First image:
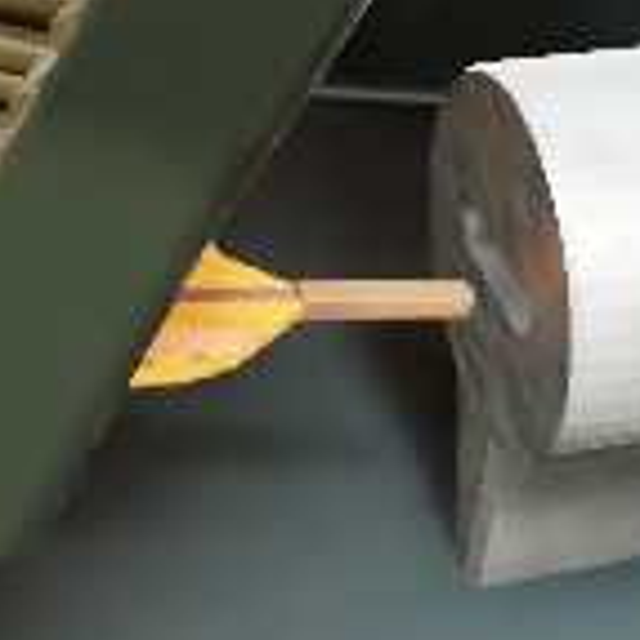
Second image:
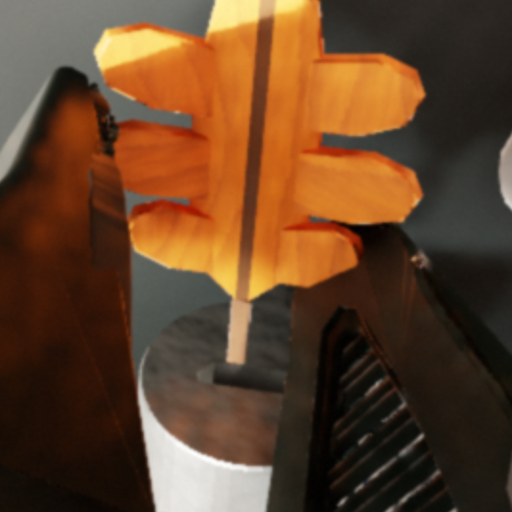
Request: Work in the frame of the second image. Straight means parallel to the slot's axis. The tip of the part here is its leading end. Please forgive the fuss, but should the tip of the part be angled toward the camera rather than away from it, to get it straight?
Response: Yes
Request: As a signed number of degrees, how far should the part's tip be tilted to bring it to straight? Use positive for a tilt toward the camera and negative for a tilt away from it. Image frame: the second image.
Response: +9°
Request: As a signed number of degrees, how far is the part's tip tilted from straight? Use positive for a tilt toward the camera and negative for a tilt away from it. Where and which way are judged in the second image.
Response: -9°
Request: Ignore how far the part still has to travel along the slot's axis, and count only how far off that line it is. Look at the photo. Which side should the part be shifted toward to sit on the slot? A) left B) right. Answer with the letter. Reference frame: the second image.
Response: B
